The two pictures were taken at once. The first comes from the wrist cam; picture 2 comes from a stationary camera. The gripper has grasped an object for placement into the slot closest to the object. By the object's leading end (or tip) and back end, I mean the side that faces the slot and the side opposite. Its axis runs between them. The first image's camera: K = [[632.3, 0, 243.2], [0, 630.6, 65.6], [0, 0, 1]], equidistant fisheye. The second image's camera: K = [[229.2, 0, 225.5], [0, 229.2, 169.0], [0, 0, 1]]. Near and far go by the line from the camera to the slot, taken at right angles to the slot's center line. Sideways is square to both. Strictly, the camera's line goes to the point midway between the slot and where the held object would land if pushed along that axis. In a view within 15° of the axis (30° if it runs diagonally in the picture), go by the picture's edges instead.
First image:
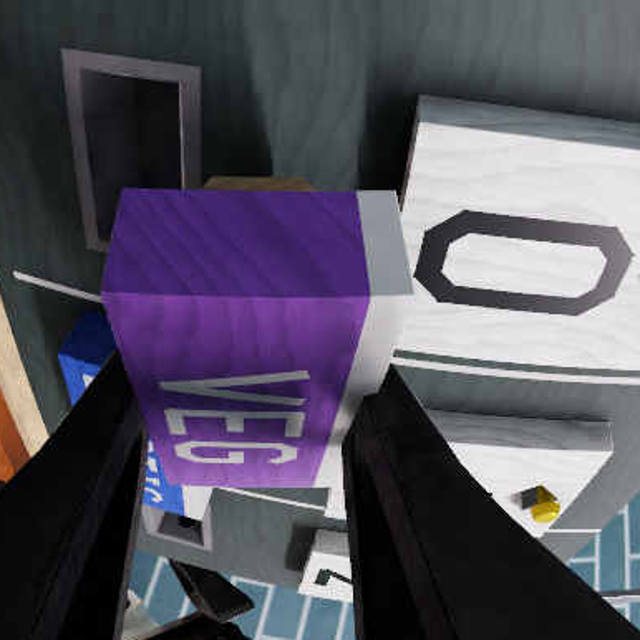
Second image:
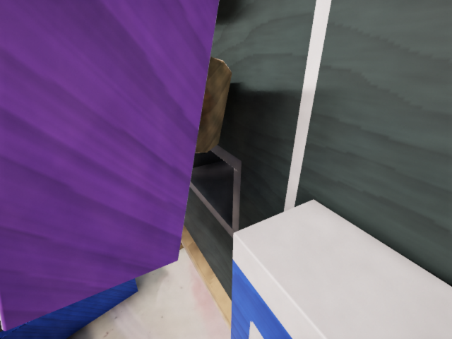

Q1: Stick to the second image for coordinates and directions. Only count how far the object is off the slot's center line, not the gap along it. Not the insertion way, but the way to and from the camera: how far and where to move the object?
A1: 15.6 mm farther from the camera
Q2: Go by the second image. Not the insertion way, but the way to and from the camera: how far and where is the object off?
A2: 15.6 mm too close to the camera
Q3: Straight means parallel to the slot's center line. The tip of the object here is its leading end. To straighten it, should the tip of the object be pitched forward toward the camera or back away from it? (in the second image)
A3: The tip should be pitched forward toward the camera.
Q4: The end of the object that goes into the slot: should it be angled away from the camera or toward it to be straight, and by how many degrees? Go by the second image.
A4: Toward the camera, 15°
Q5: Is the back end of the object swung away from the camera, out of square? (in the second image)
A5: No
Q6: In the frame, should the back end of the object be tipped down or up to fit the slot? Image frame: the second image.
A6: down
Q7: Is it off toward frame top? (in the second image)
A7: Yes
